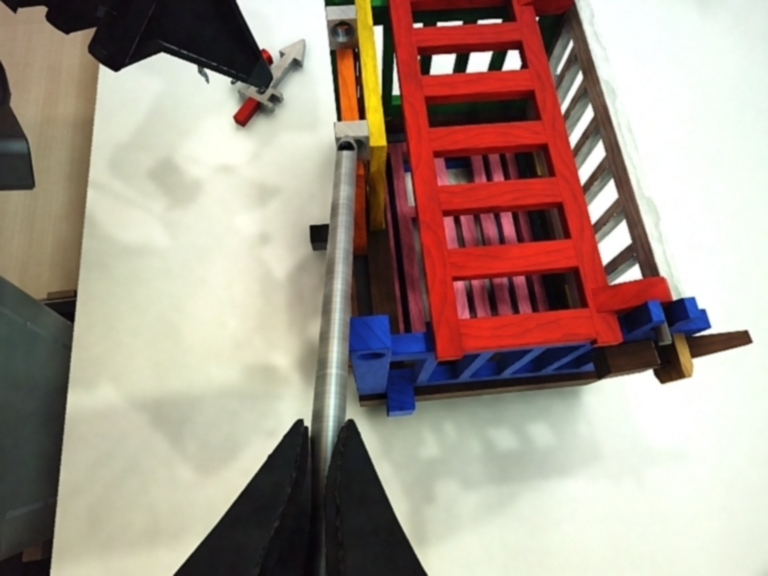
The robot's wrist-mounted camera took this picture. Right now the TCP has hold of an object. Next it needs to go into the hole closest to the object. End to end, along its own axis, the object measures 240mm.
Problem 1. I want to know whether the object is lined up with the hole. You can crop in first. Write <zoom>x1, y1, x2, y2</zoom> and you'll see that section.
<zoom>300, 80, 450, 230</zoom>
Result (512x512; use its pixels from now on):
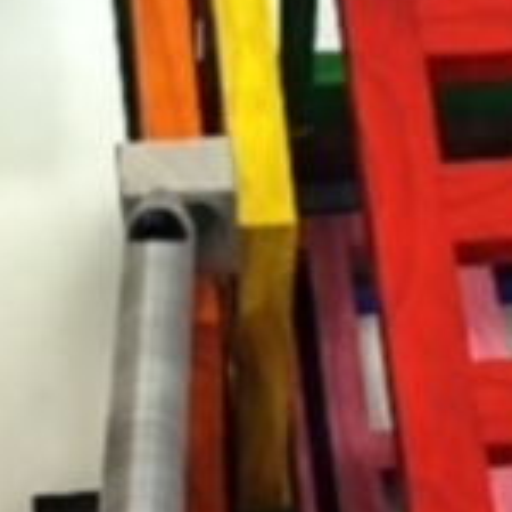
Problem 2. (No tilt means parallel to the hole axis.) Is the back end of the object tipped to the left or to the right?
left
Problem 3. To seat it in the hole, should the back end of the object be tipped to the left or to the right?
right
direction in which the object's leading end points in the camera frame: [-0.01, -0.76, 0.65]
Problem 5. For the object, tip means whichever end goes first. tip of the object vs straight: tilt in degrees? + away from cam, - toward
+20°
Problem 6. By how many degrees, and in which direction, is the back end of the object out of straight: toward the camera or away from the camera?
20°, toward the camera
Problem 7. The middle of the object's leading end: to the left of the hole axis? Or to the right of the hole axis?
left
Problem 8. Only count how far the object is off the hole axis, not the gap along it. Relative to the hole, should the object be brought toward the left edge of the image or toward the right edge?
It should be brought toward the right edge.
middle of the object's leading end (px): (162, 204)
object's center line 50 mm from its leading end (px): (142, 498)
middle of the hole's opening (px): (181, 229)
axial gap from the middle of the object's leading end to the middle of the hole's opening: 5.0 mm
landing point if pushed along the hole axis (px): (159, 168)
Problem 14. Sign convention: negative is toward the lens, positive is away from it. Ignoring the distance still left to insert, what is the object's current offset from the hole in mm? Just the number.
-11.6
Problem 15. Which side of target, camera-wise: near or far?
Near.
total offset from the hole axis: 11.8 mm
